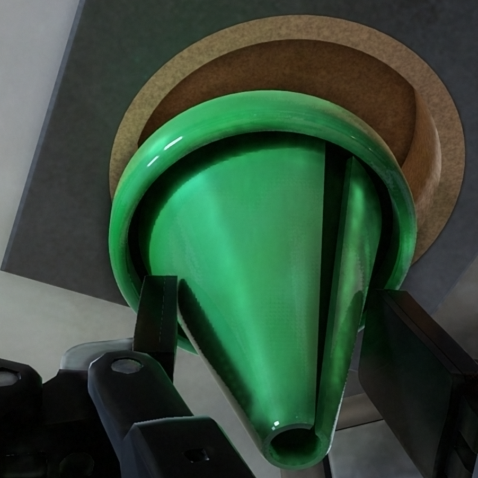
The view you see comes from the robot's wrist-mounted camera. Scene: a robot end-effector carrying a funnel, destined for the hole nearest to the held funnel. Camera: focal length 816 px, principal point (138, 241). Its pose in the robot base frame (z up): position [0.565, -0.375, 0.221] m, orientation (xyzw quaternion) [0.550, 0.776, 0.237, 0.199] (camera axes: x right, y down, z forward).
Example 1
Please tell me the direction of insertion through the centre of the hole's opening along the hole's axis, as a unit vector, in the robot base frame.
[0.00, 0.00, -1.00]
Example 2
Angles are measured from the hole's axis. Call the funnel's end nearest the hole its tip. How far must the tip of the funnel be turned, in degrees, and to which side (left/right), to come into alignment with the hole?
2 degrees, right
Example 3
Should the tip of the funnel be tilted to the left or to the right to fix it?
The tip should be tilted to the right.
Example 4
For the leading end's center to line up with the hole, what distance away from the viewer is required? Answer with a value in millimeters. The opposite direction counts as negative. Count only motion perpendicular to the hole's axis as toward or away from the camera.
-9.4
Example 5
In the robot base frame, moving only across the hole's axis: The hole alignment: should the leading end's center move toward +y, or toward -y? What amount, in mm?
1.6 mm +y
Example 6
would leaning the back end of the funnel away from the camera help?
yes
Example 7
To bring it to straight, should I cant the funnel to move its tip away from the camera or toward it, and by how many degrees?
Tip toward the camera, 2°
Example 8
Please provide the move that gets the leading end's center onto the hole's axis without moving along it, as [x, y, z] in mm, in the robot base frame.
[-11.8, 1.6, 0.0]
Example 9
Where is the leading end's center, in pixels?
(257, 227)
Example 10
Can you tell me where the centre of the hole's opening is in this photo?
(283, 184)
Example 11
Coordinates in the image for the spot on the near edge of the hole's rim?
(264, 42)
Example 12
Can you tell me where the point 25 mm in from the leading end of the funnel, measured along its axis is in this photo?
(268, 289)
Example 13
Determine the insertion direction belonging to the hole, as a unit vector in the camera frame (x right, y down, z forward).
[0.05, -0.59, 0.81]
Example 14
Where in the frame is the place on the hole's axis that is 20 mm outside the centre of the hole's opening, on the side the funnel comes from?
(292, 234)
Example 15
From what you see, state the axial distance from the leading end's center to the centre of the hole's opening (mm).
2.1
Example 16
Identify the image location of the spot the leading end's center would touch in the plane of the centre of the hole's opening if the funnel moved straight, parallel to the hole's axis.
(256, 222)
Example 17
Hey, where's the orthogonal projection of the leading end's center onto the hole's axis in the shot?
(284, 189)
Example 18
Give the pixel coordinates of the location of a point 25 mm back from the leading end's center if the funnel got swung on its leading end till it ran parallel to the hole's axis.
(265, 294)
